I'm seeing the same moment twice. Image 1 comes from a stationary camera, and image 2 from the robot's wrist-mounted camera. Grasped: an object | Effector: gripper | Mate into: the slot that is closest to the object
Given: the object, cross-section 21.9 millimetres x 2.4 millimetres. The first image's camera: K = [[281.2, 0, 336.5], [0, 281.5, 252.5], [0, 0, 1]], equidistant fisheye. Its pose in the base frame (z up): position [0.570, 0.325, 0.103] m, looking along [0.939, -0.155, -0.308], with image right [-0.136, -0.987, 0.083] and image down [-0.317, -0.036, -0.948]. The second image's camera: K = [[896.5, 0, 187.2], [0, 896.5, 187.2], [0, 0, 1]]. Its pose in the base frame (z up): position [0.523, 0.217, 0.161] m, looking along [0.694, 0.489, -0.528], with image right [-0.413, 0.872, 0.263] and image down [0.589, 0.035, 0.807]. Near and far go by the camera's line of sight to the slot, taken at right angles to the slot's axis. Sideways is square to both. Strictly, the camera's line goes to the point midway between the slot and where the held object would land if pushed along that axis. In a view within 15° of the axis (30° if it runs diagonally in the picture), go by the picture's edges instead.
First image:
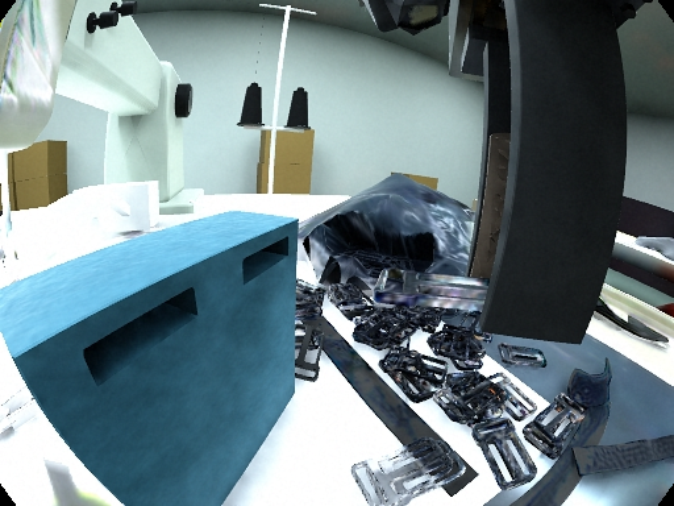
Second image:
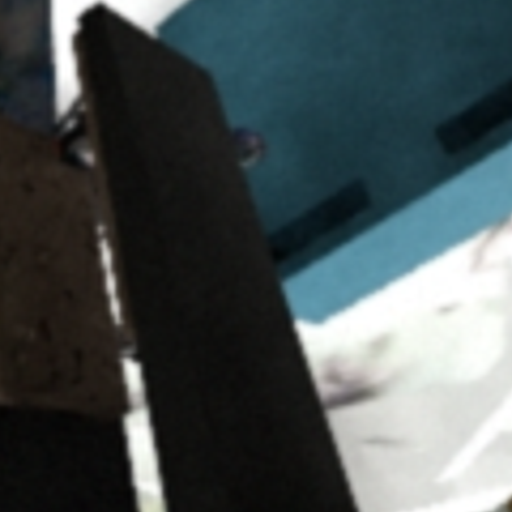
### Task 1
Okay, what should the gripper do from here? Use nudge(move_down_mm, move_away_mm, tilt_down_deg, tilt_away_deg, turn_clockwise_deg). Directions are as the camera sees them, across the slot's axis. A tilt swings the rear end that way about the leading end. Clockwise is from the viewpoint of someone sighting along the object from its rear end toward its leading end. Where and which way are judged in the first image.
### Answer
nudge(-1.0, 0.6, 4, 0, -4)
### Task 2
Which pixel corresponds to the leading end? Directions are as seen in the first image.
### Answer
(378, 282)
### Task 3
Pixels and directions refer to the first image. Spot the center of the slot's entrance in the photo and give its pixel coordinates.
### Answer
(268, 257)
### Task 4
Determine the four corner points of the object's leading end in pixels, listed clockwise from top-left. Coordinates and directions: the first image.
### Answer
(382, 267), (382, 274), (371, 301), (372, 291)
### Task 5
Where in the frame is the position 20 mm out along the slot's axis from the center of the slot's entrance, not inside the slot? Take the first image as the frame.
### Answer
(334, 270)
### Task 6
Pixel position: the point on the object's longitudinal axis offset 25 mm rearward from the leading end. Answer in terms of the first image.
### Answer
(473, 291)
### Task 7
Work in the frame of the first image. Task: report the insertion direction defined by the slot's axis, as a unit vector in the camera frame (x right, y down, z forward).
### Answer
[-0.95, -0.16, 0.25]
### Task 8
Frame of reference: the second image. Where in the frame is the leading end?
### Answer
(225, 174)
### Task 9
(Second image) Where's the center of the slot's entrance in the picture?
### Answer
(314, 223)
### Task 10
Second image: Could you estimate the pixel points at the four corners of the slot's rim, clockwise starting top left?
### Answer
(259, 241), (359, 176), (372, 204), (270, 269)
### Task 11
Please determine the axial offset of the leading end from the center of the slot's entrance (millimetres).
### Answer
32.1 mm
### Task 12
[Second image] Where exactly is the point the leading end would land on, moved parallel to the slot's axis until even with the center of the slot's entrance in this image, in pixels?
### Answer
(316, 218)
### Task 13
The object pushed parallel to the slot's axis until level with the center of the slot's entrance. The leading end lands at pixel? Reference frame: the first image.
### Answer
(267, 260)
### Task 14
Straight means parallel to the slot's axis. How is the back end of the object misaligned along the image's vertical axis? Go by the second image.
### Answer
Tilted down
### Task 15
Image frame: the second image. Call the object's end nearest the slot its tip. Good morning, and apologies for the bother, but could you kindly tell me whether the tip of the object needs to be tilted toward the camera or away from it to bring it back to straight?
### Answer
Toward
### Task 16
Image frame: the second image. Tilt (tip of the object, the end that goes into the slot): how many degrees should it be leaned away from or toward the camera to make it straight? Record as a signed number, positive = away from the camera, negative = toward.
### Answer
-2°
